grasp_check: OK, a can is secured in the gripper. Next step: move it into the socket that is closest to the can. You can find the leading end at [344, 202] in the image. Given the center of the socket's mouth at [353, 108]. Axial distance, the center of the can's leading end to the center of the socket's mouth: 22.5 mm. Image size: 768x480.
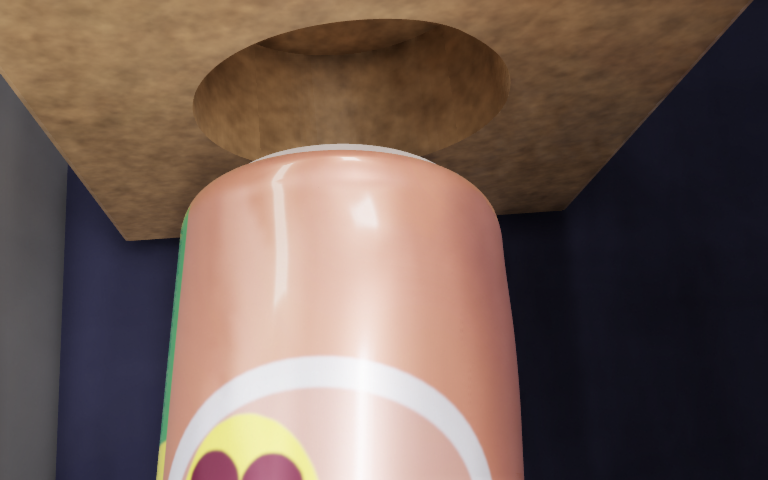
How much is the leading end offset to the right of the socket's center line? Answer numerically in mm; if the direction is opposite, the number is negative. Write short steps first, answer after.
Leading end at [344, 202], socket at [353, 108]
Gap along the axis ≈ 22.5 mm
Pushed straight in, it lands at [335, 107]
Its miss has a component of 17.8 px to the left
Scale that way ≈ 4.49 px/mm
Offset = 17.8 / 4.49 = 4.0 mm
=> -4.0
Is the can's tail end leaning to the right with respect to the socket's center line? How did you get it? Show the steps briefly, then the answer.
Leading end at [344, 202]
50 mm back along its center line: [342, 442]
If it were straight, that would be at [367, 443]
The difference has a component of 24.4 px to the left
At about 5.22 px/mm, that's 24.4 / 5.22 = 4.7 mm
Its tail end leans asin(4.7 / 50) = 5° that way, so its leading end points to the right
=> No
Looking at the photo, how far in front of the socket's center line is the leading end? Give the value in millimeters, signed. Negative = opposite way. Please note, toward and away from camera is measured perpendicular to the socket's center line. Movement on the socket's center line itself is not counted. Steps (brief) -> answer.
Leading end at [344, 202], socket at [353, 108]
Gap along the axis ≈ 22.5 mm
Pushed straight in, it lands at [335, 107]
Its miss has a component of 1.9 px toward the viewer
Scale that way ≈ 2.07 px/mm
Offset = 1.9 / 2.07 = 0.9 mm
=> 0.9
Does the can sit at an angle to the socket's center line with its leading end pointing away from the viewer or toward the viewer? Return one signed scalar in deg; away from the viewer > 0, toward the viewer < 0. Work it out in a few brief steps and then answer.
If it were straight, the can would be seen about 70° from end-on
It's seen about 65° from end-on
Its tail end leans 70 - 65 = 5° toward the viewer, so its leading end points away from the viewer
=> 5
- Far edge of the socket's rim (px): [358, 168]
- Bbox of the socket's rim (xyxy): [193, 19, 510, 169]
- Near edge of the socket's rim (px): [347, 18]
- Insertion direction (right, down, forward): [-0.10, -0.95, 0.29]
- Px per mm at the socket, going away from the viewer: 2.1
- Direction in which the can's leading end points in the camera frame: [-0.01, -0.92, 0.39]
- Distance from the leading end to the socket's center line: 4.1 mm
